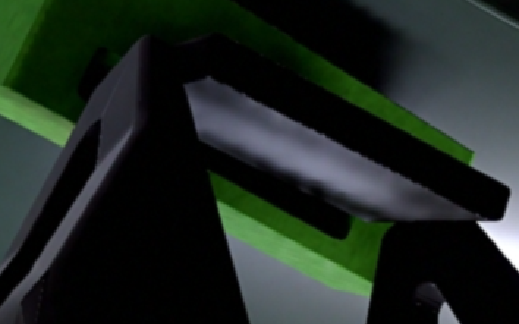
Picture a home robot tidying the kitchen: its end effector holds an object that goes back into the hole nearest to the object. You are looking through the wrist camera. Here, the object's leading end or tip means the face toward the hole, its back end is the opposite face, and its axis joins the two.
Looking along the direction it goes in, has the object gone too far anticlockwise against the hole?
Yes
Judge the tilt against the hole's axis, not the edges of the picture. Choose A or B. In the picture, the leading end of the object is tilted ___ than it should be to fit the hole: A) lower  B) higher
A
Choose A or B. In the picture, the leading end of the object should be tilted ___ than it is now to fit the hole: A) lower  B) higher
B
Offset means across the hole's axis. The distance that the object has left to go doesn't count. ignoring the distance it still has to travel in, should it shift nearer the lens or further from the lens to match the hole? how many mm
nearer the lens, 2.1 mm
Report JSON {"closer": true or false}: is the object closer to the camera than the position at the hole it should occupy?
{"closer": false}
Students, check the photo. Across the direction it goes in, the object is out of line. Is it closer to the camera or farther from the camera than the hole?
Farther
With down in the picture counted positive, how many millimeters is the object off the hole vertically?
-0.6 mm
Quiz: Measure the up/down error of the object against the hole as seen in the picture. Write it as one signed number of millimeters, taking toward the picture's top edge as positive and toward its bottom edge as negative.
+0.6 mm
